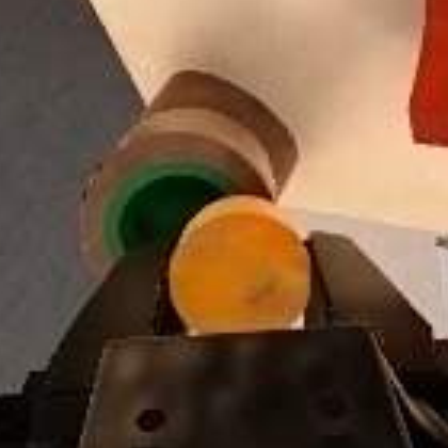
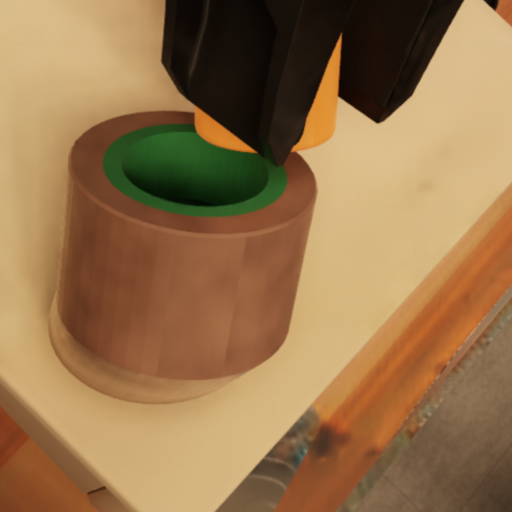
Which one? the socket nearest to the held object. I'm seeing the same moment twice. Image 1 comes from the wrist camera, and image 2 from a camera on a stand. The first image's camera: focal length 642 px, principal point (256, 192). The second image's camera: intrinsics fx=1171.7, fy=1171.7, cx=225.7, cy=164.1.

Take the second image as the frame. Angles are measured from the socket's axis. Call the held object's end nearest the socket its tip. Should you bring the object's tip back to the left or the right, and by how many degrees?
The left, 7°

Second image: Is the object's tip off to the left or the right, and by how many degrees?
The right, 7°

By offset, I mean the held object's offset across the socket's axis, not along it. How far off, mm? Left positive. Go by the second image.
-12 mm

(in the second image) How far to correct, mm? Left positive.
12 mm

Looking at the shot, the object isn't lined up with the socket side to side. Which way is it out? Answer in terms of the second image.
Right

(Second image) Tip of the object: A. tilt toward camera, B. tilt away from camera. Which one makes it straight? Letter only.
B

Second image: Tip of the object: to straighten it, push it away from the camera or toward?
Away

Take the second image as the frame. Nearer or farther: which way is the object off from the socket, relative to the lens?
Farther

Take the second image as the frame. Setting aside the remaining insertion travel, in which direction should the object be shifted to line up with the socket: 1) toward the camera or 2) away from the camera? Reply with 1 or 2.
1
